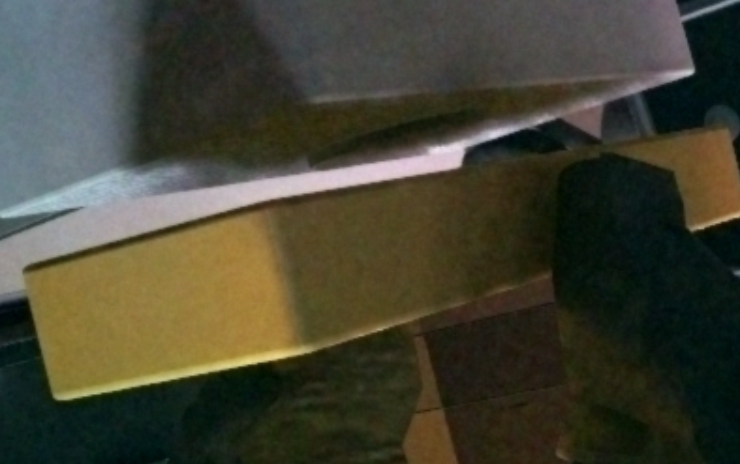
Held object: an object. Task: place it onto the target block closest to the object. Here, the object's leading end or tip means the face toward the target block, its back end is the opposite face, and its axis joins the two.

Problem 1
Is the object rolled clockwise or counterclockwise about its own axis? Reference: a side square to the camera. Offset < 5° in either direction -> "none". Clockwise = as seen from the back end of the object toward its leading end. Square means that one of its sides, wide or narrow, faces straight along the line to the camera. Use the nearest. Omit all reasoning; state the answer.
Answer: counterclockwise
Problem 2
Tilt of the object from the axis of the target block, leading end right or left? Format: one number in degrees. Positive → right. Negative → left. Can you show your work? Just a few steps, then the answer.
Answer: Leading end at [442, 175]
10 mm back along its center line: [467, 283]
If it were straight, that would be at [470, 282]
The difference has a component of 3.8 px left
At about 11.11 px/mm, that's 3.8 / 11.11 = 0.3 mm
Its back end leans asin(0.3 / 10) = 2° that way, so its leading end points right
Answer: 2
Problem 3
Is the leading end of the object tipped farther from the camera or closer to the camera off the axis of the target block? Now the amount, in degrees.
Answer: 1° closer
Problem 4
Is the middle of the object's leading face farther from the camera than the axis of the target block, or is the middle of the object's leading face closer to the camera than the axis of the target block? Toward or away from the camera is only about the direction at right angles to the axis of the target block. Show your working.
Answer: Leading end at [442, 175], target block at [405, 145]
Gap along the axis ≈ 4.4 mm
Pushed straight on, it lands at [429, 128]
Its miss has a component of 10.7 px closer to the camera
Scale that way ≈ 0.99 px/mm
Offset = 10.7 / 0.99 = 10.8 mm
Answer: closer
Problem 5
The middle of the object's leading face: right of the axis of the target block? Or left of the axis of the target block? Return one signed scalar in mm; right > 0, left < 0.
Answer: 2.6
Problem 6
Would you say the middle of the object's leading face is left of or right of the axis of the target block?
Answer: right
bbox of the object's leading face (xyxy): [8, 117, 730, 262]
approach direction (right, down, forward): [-0.26, -0.96, 0.04]
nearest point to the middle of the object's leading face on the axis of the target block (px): [416, 189]
